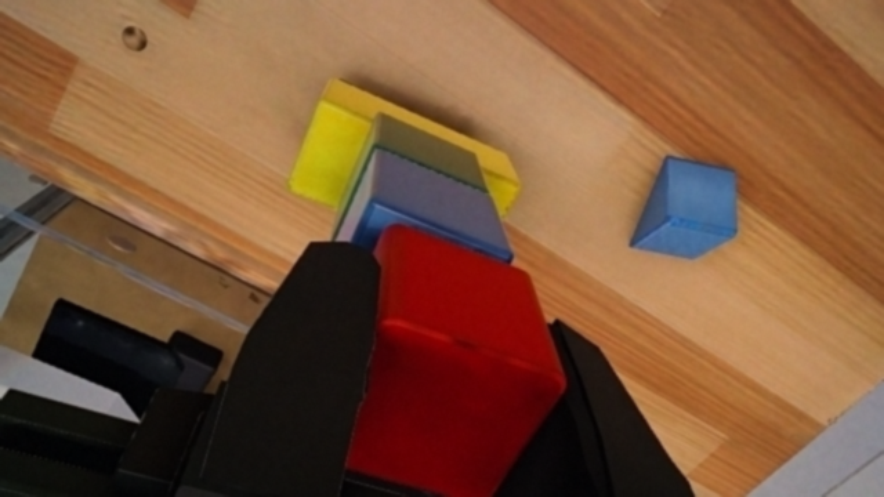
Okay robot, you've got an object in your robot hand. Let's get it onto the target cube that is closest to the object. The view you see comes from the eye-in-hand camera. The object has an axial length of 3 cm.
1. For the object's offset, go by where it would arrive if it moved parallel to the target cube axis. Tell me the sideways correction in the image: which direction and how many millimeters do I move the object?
Left, 3 mm
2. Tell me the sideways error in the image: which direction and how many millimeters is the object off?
Right, 3 mm
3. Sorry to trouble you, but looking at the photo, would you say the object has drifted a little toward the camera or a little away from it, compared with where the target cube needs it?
away
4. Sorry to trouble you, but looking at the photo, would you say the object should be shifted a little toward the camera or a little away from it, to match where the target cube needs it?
toward
